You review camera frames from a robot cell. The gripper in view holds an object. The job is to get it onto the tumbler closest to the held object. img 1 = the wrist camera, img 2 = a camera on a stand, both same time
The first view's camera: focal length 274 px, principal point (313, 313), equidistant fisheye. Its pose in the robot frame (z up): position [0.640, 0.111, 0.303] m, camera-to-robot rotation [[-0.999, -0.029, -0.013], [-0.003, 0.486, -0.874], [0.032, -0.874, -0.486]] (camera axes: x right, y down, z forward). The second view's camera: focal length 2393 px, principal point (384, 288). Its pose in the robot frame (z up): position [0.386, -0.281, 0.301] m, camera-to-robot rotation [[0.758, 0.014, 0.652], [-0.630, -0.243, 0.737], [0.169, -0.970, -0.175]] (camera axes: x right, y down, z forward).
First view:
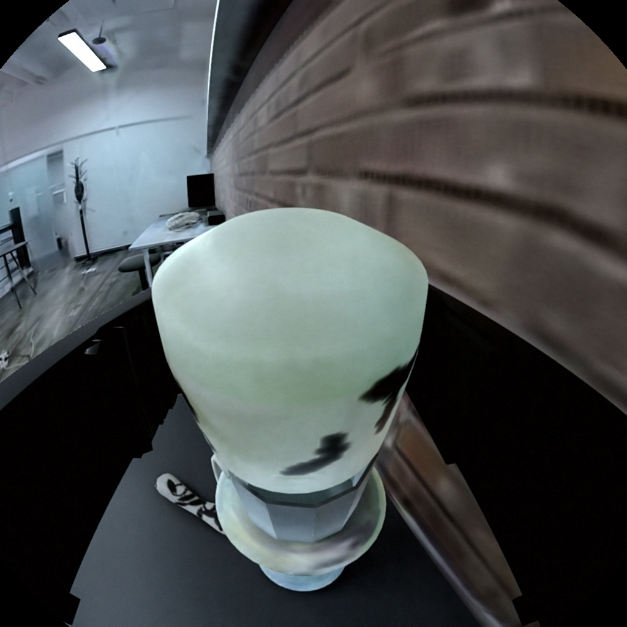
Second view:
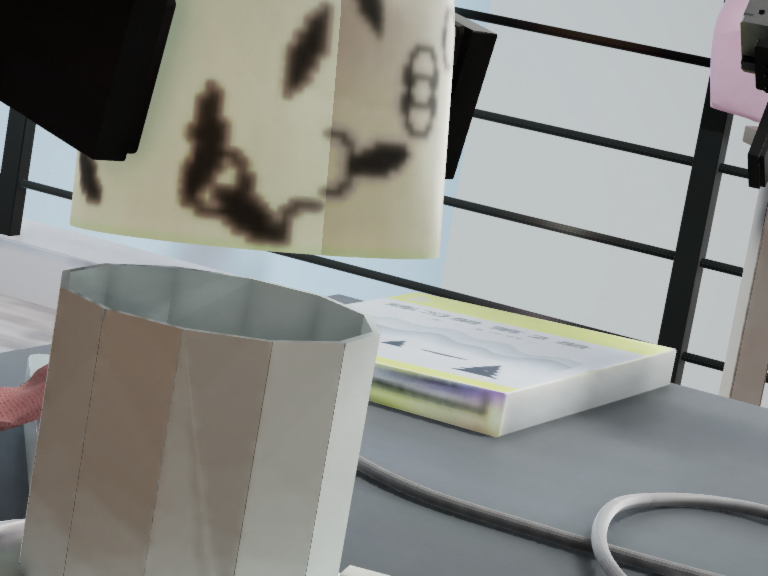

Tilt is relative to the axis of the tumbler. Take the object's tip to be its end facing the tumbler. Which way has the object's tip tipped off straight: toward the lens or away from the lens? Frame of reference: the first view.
Away from the lens, by 8°.

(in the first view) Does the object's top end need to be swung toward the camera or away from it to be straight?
The top end needs to be swung away from the camera.

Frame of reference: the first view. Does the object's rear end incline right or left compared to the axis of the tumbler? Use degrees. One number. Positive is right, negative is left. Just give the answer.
-1

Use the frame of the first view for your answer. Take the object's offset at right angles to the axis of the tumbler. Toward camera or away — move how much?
5.1 mm toward the camera.

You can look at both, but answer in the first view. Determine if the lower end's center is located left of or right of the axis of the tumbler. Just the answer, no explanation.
left

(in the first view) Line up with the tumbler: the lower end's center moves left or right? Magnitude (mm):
right, 1.3 mm
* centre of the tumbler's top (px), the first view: (299, 435)
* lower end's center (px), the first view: (294, 402)
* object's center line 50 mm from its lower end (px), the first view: (289, 272)
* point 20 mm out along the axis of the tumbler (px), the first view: (298, 398)
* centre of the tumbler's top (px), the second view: (220, 301)
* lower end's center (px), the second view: (255, 239)
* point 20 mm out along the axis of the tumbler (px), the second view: (238, 192)
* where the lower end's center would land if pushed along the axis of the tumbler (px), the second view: (244, 308)
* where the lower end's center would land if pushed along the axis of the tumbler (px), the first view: (295, 424)

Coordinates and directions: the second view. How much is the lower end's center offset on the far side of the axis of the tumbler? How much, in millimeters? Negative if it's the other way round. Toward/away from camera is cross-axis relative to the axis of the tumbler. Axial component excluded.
-3.0

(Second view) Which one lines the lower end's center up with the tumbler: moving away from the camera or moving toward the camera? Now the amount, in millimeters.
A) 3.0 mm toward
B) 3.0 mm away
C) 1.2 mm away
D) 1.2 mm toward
B
